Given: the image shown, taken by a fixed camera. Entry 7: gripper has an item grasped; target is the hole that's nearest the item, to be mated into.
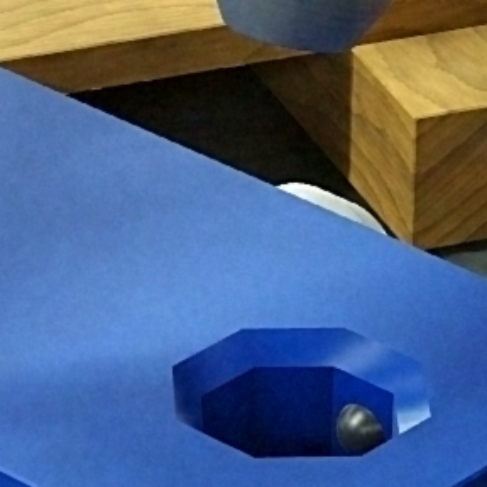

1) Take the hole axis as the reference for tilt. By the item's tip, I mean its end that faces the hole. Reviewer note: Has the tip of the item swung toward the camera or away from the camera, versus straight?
The tip has swung 14° toward the camera.

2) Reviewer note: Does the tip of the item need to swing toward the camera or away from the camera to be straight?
The tip needs to swing 14° away from the camera.

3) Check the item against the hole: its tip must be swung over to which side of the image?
Right

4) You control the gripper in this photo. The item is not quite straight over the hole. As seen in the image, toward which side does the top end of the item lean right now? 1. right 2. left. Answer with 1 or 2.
1

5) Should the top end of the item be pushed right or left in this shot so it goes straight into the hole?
Left.

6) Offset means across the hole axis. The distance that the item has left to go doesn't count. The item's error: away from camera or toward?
Away from the camera.

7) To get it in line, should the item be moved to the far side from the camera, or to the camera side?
To the camera side, 2 mm.

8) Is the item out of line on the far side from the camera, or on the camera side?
On the far side from the camera, 2 mm.

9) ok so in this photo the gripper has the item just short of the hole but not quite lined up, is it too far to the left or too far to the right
too far to the left

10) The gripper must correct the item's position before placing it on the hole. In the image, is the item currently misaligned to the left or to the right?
To the left

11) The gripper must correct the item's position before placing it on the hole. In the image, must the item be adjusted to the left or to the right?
To the right
